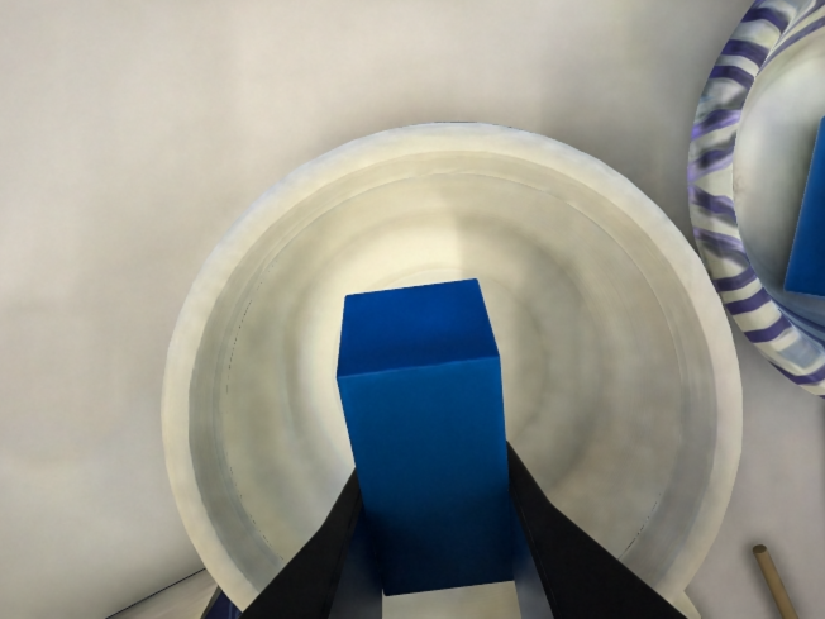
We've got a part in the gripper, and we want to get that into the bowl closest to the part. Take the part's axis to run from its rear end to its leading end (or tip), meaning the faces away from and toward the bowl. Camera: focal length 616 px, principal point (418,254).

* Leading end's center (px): (426,395)
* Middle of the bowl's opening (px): (454,419)
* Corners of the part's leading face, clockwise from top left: (344,293), (477,276), (494,479), (383,493)
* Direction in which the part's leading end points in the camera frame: [-0.05, -0.44, 0.90]
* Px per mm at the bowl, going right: 3.8
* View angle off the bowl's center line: 17.8°
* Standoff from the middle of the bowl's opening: 16 mm
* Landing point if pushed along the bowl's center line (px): (424,379)
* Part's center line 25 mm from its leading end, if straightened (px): (430,428)
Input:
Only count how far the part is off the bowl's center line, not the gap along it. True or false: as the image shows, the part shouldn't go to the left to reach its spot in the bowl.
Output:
True
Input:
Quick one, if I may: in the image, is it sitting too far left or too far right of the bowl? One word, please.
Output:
left
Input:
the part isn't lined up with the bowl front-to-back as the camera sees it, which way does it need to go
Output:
back, away from the camera
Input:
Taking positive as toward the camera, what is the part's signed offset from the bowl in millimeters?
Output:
+12 mm
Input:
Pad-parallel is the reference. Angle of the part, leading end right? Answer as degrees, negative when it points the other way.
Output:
-1.8
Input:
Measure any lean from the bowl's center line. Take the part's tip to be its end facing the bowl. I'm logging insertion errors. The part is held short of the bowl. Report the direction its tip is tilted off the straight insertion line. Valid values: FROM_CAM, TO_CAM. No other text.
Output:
TO_CAM
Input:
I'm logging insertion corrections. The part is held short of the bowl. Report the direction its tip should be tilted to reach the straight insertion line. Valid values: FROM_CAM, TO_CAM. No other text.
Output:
FROM_CAM
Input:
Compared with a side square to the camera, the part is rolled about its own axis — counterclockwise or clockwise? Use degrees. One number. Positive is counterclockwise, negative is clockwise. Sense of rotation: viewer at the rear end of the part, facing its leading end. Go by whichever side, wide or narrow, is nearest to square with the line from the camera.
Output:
2.0
